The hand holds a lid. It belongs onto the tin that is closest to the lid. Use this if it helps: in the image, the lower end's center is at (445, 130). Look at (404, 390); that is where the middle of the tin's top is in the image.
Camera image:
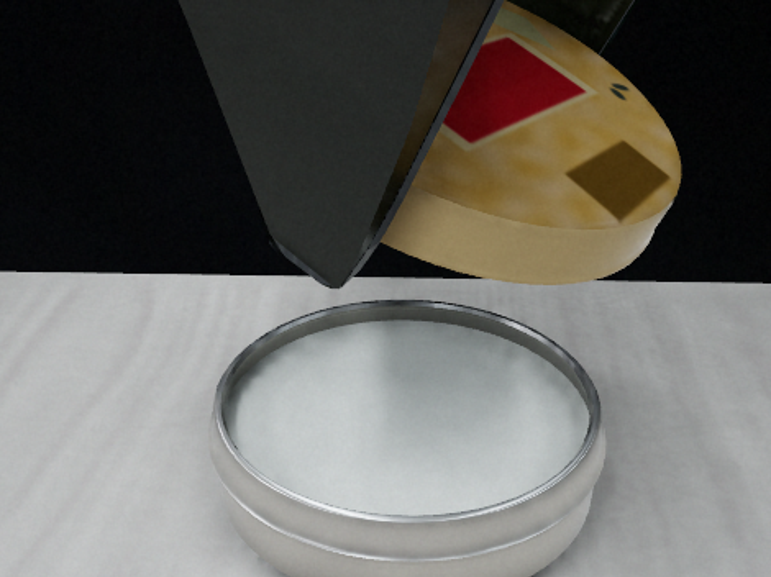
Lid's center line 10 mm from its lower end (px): (472, 72)
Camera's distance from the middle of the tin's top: 16.0 cm
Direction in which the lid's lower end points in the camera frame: [-0.29, 0.65, 0.70]
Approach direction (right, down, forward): [0.03, 0.82, 0.57]
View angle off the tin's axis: 55 degrees
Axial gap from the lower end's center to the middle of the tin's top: 4.29 cm
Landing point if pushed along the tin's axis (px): (435, 363)
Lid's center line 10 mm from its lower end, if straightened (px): (448, 64)
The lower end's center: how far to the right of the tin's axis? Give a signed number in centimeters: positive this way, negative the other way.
0.54
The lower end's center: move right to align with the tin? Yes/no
No
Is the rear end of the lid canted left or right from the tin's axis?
Right
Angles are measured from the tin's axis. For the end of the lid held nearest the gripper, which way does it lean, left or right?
right
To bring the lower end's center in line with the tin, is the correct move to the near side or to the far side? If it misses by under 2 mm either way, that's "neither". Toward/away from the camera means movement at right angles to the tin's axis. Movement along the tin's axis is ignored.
Near side
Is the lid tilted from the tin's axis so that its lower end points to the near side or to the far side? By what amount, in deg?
Far side, 10 degrees
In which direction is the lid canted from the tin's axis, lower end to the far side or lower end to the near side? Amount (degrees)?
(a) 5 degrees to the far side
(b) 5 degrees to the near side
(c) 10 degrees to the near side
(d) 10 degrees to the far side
d
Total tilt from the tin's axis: 22 degrees
